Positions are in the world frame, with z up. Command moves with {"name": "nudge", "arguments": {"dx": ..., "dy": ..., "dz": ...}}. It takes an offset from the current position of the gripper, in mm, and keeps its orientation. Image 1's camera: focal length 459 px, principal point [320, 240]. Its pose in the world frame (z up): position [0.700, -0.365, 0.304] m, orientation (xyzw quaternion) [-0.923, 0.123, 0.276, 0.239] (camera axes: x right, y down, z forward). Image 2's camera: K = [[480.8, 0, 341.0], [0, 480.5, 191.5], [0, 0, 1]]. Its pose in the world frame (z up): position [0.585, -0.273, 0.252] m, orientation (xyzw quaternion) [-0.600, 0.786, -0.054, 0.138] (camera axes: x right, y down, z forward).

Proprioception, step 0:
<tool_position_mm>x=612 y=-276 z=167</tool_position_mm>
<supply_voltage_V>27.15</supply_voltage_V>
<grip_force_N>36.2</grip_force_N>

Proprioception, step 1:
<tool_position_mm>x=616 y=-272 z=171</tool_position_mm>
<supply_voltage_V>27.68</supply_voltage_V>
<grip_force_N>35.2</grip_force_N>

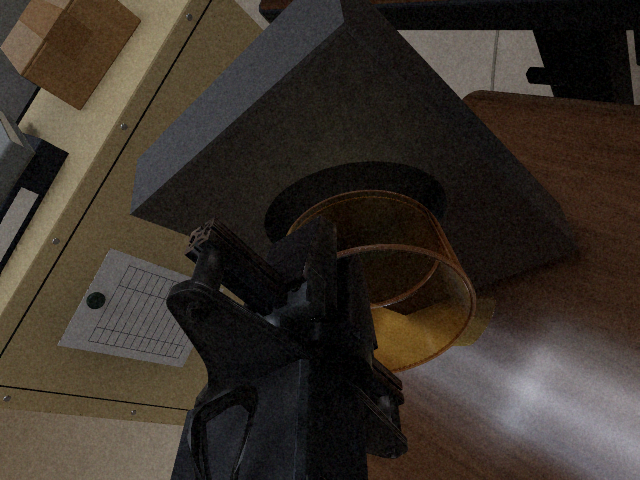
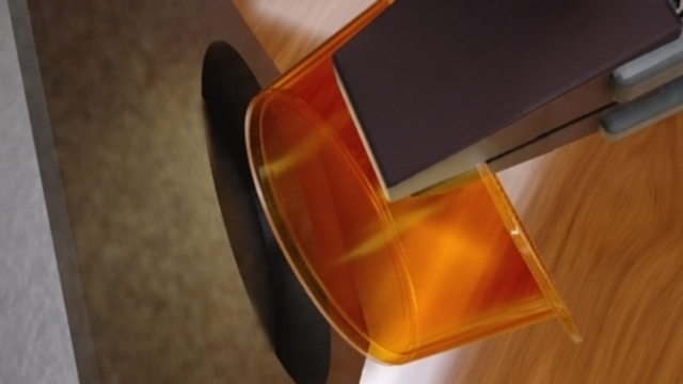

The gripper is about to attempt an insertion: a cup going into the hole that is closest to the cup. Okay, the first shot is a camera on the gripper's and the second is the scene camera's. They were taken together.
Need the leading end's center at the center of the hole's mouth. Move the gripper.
{"name": "nudge", "arguments": {"dx": 4, "dy": 13, "dz": 10}}
